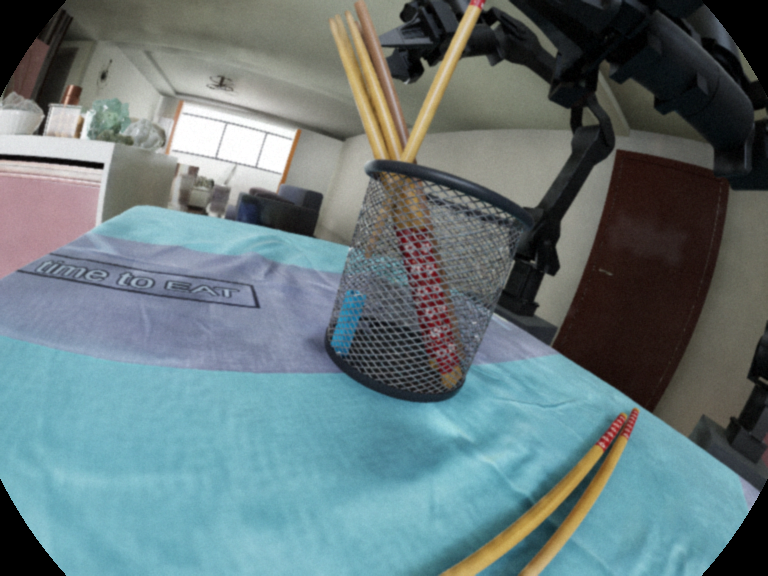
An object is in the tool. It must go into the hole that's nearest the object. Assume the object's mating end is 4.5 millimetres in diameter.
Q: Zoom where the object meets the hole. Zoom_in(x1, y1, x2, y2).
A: zoom_in(330, 210, 430, 310)
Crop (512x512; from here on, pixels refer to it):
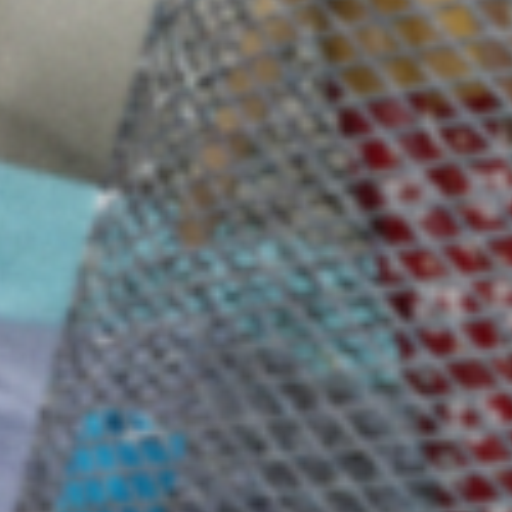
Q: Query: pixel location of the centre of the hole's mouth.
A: (136, 428)
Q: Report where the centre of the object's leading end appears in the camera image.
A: (187, 248)
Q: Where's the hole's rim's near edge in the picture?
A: (133, 436)
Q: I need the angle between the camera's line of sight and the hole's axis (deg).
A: 74
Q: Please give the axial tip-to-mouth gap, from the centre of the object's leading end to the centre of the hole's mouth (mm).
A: 18
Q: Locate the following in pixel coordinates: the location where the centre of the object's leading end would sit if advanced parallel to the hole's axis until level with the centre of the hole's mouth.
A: (131, 426)
